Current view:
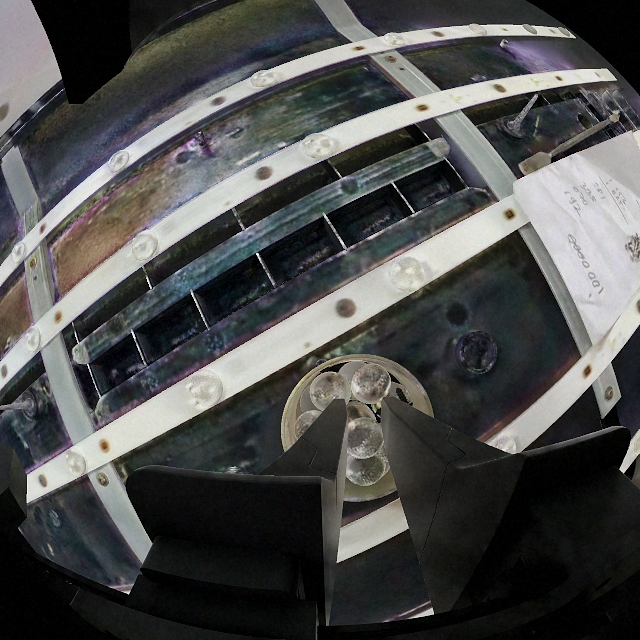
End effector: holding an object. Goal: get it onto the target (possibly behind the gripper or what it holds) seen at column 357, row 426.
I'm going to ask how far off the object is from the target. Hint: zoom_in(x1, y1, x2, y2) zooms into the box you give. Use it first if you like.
zoom_in(300, 370, 400, 470)
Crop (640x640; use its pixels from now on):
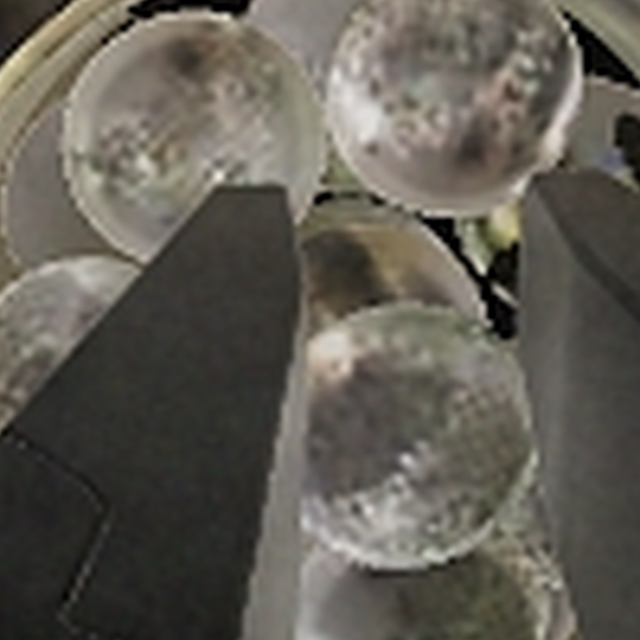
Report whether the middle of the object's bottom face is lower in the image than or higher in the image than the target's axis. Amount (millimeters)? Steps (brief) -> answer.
Leading end at (401, 434), target at (366, 362)
Gap along the axis ≈ 4.3 mm
Pushed straight on, it lands at (393, 416)
Its miss has a component of 54.2 px toward the bottom of the picture
Scale that way ≈ 16.28 px/mm
Offset = 54.2 / 16.28 = 3.3 mm
=> 3.3 mm lower
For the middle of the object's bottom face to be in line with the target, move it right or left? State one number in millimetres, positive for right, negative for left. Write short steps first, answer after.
Leading end at (401, 434), target at (366, 362)
Gap along the axis ≈ 4.3 mm
Pushed straight on, it lands at (393, 416)
Its miss has a component of 28.5 px right
Scale that way ≈ 16.96 px/mm
Offset = 28.5 / 16.96 = 1.7 mm
=> -1.7
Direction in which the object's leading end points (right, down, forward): [0.01, 0.12, 0.99]
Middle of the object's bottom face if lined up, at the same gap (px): (372, 378)
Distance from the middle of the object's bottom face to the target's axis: 3.7 mm
